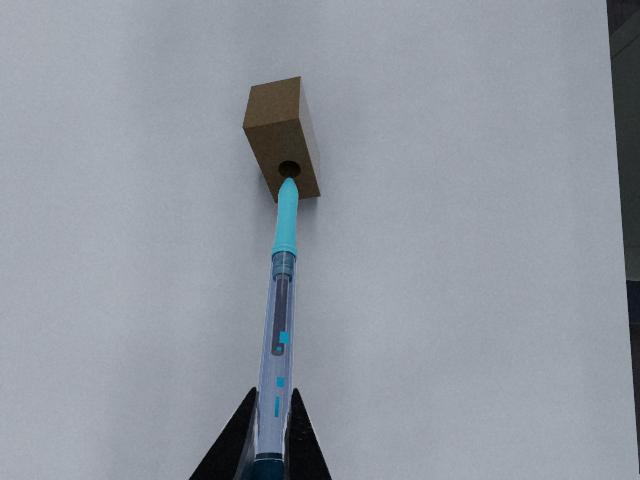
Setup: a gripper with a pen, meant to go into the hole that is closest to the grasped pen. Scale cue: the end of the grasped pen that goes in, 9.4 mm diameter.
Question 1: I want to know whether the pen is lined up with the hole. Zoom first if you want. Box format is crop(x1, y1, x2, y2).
crop(230, 130, 330, 230)
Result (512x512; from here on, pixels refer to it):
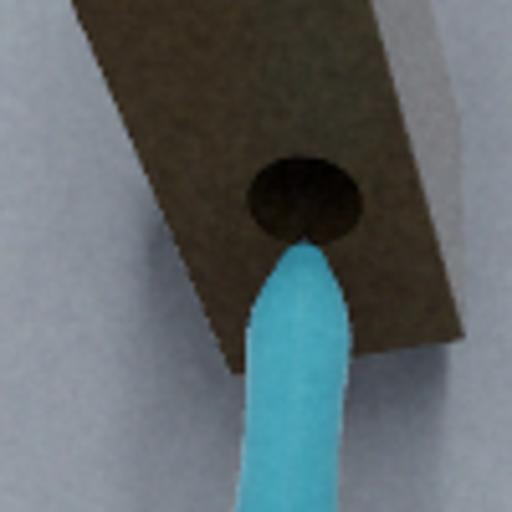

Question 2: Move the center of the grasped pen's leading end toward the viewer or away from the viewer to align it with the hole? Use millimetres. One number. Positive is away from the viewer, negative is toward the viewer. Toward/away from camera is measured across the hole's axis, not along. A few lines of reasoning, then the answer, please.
Leading end at (306, 228), hole at (305, 202)
Gap along the axis ≈ 1.6 mm
Pushed straight in, it lands at (307, 218)
Its miss has a component of 15.4 px away from the viewer
Scale that way ≈ 7.92 px/mm
Offset = 15.4 / 7.92 = 1.9 mm
Answer: -1.9

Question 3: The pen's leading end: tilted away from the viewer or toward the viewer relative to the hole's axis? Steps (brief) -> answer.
If it were straight, the pen would be seen about 41° from end-on
It's seen about 37° from end-on
Its tail end leans 41 - 37 = 4° toward the viewer, so its leading end points away from the viewer
Answer: Away
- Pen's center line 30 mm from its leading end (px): (291, 438)
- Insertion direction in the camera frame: [-0.01, -0.78, 0.63]
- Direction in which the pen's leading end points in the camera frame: [-0.02, -0.73, 0.68]
